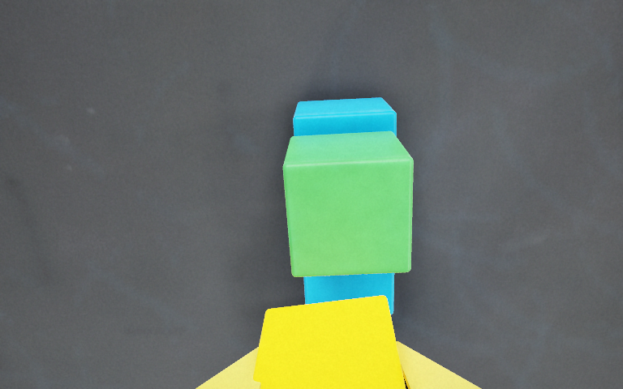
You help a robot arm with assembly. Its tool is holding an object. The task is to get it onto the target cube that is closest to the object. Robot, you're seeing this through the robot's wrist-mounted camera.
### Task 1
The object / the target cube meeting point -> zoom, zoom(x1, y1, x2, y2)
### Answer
zoom(250, 149, 490, 389)
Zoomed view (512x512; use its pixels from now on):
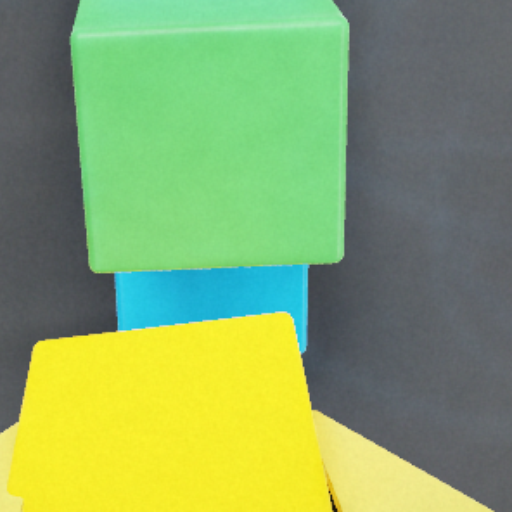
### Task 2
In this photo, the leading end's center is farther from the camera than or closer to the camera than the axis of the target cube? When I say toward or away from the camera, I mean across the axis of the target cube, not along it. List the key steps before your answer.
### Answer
Leading end at x=179, y=422, target cube at x=211, y=278
Gap along the axis ≈ 33.6 mm
Pushed straight on, it lands at x=172, y=276
Its miss has a component of 4.8 px closer to the camera
Scale that way ≈ 5.63 px/mm
Offset = 4.8 / 5.63 = 0.9 mm
=> closer
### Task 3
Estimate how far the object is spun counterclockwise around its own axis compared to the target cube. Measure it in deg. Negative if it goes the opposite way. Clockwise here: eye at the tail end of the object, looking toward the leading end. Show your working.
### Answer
Across its leading end, its midline runs from x=58, y=436 to x=303, y=409
Matched to the target cube, that would run from x=56, y=424 to x=304, y=421
So it's rolled about 7° counterclockwise
=> 7
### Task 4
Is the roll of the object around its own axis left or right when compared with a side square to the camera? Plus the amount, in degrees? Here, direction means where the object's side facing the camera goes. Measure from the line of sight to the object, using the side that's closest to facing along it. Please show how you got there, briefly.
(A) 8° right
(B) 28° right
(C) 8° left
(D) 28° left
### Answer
Across its leading end, its midline runs from x=58, y=436 to x=303, y=409
Square to the camera, that would run from x=55, y=423 to x=304, y=421
So it's rolled about 8° left
=> C
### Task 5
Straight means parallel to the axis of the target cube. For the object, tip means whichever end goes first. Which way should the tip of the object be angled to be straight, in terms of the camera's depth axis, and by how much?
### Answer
Away from the camera, 3°
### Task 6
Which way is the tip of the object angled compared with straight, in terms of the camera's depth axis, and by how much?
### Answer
Toward the camera, 3°
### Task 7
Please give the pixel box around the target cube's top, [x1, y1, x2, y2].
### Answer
[108, 186, 312, 362]
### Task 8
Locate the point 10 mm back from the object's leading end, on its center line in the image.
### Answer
x=180, y=487
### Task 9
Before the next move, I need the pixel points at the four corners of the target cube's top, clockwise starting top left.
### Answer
x=108, y=193, x=312, y=186, x=308, y=357, x=118, y=362
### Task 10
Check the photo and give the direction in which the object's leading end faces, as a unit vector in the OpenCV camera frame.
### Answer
[0.03, -0.40, 0.92]
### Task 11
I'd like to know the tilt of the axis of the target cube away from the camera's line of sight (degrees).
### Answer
32°
